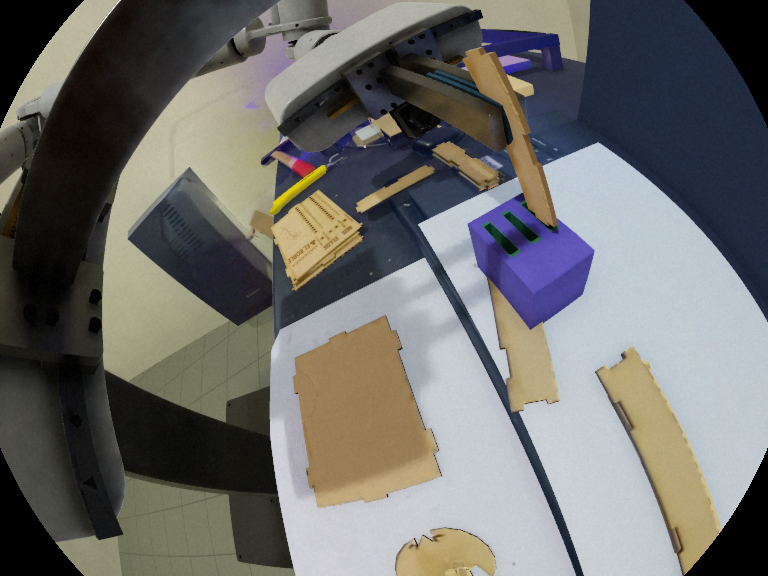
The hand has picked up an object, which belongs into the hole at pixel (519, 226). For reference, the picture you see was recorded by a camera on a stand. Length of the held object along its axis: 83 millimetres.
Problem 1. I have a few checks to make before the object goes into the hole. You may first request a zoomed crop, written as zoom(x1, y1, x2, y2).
zoom(440, 10, 680, 250)
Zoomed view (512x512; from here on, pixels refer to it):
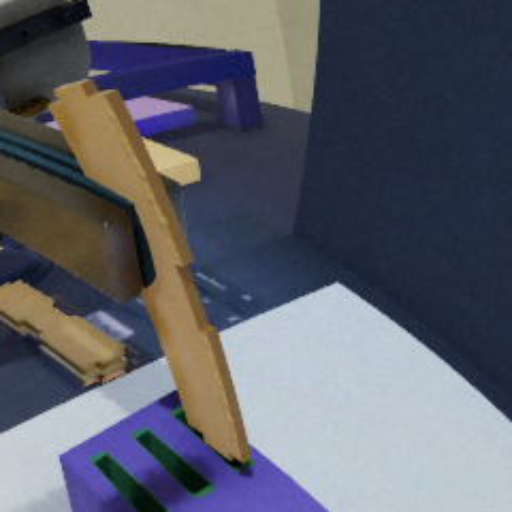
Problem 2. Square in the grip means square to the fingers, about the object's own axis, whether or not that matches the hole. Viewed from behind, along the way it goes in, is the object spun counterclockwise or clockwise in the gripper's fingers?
clockwise
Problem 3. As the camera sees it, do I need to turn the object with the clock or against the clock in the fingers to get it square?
against
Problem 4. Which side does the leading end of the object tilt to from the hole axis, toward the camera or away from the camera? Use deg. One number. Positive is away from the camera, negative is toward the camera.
-3.8
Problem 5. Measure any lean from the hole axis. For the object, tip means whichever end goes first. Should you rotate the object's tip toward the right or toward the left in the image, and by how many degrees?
Toward the left, 12.7°
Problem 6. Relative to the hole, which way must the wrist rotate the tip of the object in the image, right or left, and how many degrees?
Left, 12.7 degrees
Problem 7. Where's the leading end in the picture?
(221, 448)
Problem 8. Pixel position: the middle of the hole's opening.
(170, 461)
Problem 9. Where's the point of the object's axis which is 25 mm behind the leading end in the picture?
(193, 356)
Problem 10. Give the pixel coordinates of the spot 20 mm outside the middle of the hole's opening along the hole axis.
(164, 393)
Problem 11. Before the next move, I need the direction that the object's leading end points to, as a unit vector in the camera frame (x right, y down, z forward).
[0.55, 0.60, 0.58]
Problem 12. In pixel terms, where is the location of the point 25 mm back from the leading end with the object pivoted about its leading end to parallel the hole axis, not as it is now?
(220, 358)
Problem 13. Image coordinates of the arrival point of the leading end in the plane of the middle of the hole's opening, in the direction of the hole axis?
(221, 458)
